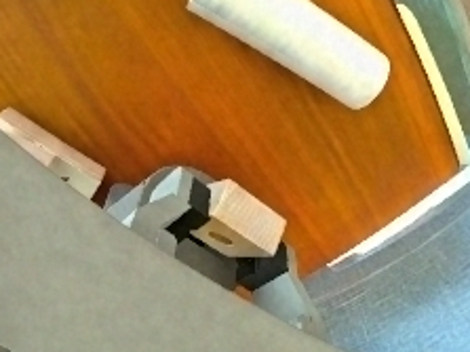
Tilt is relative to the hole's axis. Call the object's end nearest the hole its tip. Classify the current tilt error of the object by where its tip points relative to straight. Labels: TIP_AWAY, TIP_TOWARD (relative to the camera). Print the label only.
TIP_AWAY

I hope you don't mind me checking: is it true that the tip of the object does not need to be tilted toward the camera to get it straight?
No

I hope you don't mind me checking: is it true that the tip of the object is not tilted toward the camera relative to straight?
Yes

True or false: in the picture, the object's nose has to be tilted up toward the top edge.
False

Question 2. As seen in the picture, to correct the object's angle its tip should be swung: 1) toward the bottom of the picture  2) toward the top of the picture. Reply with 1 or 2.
1

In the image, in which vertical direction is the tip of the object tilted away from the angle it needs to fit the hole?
Up

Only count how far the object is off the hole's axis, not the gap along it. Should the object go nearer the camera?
No

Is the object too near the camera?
Yes

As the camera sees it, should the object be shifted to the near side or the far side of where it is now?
the far side
